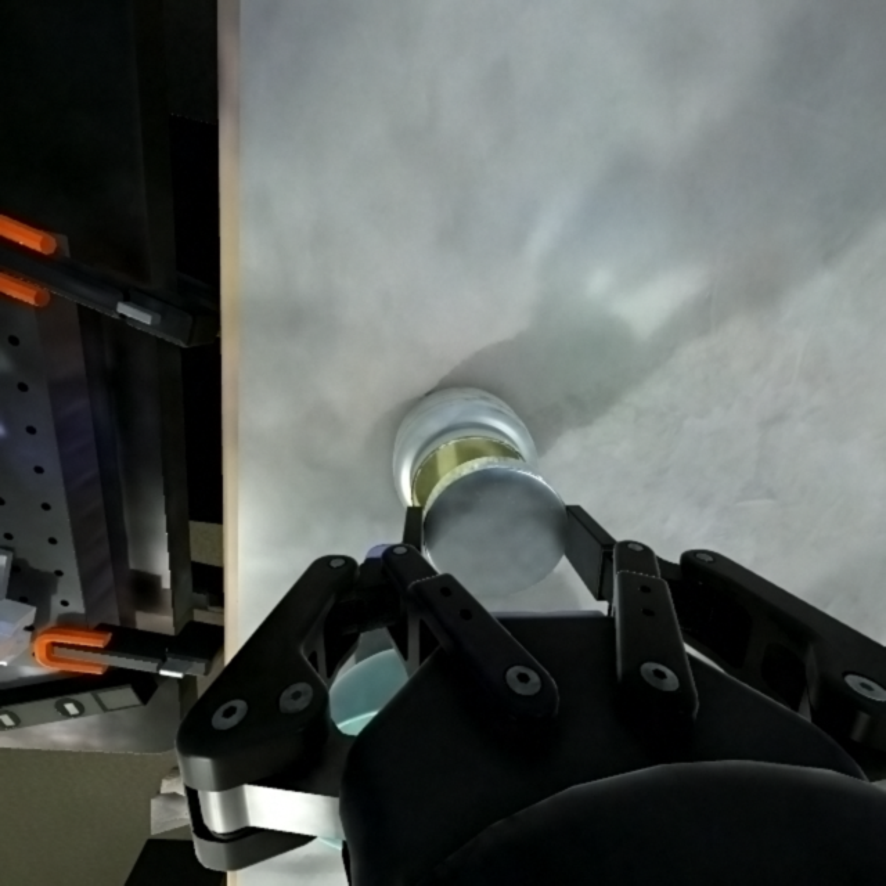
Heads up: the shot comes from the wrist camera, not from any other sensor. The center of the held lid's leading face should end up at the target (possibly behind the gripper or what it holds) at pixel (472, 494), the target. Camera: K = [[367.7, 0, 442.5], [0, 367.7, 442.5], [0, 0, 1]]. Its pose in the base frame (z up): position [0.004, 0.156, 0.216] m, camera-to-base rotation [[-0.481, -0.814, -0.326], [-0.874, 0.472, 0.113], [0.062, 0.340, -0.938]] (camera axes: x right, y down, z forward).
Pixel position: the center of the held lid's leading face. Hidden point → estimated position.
(492, 521)

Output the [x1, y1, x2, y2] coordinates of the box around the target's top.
[410, 435, 533, 546]

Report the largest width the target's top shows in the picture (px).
123 px

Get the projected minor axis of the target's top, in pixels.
108 px

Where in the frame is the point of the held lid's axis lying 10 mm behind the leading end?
(495, 532)

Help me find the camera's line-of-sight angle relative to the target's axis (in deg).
29°

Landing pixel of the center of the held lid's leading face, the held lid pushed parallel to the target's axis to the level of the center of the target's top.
(488, 510)

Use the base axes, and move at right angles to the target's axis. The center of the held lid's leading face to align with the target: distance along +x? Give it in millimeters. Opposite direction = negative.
11.7

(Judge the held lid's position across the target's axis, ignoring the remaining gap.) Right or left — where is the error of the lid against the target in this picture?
Right

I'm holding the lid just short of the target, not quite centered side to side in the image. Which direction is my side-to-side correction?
Leftward.

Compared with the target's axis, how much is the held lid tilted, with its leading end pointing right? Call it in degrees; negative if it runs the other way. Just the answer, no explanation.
2

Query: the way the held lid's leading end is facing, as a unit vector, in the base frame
[-0.06, -0.02, -1.00]

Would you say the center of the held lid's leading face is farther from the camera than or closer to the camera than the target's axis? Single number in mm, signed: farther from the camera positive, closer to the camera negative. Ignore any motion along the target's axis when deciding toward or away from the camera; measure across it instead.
10.9

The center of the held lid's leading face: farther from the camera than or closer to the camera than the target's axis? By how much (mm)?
farther, 10.9 mm

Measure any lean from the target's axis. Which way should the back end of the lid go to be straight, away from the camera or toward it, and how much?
Away from the camera, 3 degrees.
